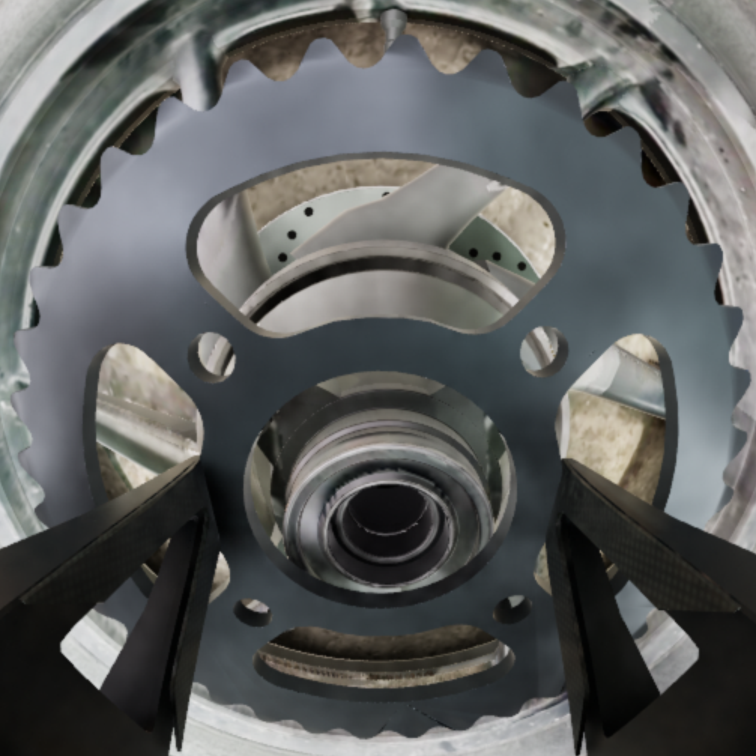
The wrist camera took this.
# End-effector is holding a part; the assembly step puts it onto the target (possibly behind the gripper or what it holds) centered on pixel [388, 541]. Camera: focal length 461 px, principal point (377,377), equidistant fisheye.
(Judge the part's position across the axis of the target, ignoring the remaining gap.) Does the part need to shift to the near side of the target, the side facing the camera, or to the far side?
far
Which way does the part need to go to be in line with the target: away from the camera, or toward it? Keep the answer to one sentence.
It needs to go away from the camera.
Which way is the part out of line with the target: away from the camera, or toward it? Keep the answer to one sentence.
It is out of line toward the camera.
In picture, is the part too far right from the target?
No
